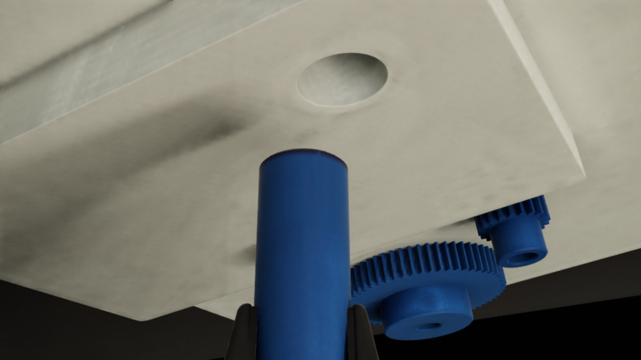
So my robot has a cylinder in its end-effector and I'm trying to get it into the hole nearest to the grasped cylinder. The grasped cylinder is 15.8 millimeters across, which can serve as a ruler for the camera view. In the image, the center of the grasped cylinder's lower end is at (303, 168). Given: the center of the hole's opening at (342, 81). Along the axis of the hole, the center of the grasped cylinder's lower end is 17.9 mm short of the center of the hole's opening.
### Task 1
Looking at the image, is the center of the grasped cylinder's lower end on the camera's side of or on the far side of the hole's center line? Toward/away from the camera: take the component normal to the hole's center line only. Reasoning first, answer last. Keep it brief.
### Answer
Leading end at (303, 168), hole at (342, 81)
Gap along the axis ≈ 17.9 mm
Pushed straight in, it lands at (292, 86)
Its miss has a component of 2.7 px towards the camera
Scale that way ≈ 3.01 px/mm
Offset = 2.7 / 3.01 = 0.9 mm
Final answer: camera's side

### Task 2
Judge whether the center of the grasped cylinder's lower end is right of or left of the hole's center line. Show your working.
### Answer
Leading end at (303, 168), hole at (342, 81)
Gap along the axis ≈ 17.9 mm
Pushed straight in, it lands at (292, 86)
Its miss has a component of 49.7 px left
Scale that way ≈ 5.27 px/mm
Offset = 49.7 / 5.27 = 9.4 mm
Final answer: left

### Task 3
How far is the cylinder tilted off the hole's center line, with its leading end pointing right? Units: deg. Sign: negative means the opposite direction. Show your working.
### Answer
Leading end at (303, 168)
30 mm back along its center line: (302, 333)
If it were straight, that would be at (324, 331)
The difference has a component of 22.6 px left
At about 6.24 px/mm, that's 22.6 / 6.24 = 3.6 mm
Its tail end leans asin(3.6 / 30) = 7° that way, so its leading end points right
Final answer: 7

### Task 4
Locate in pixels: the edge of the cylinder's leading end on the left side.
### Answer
(259, 170)

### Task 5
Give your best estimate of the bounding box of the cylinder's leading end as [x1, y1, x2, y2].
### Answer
[259, 146, 348, 188]

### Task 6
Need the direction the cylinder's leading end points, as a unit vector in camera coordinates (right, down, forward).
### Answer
[0.00, -0.89, 0.46]

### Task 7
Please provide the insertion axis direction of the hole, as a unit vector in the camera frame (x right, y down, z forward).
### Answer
[-0.12, -0.88, 0.46]

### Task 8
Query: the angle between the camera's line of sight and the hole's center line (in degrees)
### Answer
56°
